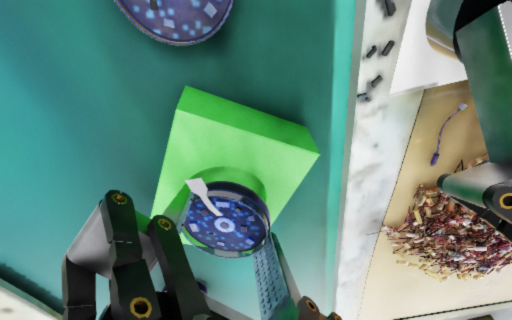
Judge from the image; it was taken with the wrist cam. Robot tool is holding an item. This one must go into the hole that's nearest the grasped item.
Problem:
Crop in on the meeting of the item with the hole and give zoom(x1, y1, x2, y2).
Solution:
zoom(140, 130, 290, 280)
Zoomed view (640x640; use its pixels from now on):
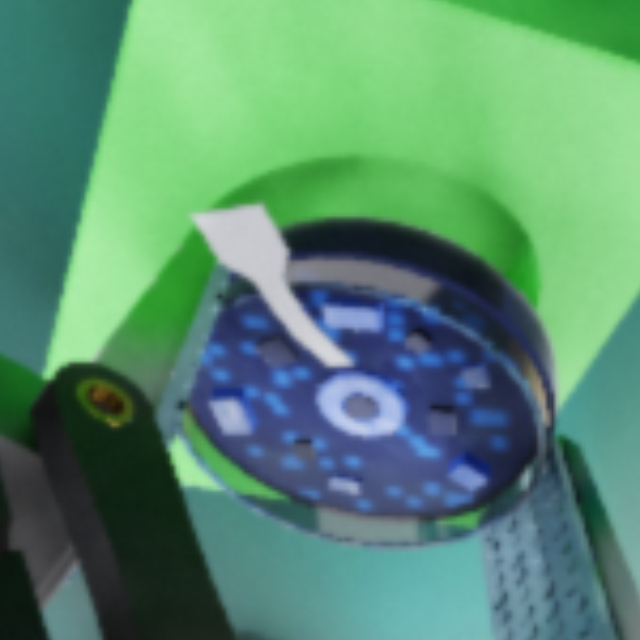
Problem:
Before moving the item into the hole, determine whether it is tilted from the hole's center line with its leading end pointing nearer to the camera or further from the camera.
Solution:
further
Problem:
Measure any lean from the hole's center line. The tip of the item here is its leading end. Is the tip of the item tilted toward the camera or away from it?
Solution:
away
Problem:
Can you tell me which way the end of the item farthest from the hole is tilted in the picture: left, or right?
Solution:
Left
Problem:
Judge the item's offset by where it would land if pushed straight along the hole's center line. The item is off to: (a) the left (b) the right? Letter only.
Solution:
b
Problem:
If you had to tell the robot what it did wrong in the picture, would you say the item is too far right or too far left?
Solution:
I'd say it's too far right.
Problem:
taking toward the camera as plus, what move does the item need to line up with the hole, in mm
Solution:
+3.5 mm
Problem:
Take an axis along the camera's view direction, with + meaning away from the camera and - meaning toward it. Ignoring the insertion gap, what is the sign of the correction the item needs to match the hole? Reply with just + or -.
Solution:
-
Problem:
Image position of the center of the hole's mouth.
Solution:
(360, 296)
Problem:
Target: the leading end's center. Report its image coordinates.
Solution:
(380, 341)
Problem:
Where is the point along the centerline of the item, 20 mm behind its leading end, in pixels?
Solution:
(354, 428)
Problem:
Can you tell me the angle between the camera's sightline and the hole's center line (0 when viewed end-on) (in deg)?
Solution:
47
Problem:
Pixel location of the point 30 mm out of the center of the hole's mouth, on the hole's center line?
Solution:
(357, 432)
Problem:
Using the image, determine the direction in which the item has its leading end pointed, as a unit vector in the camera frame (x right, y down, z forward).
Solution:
[0.12, -0.54, 0.83]
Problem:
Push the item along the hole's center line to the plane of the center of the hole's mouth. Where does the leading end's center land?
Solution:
(380, 309)
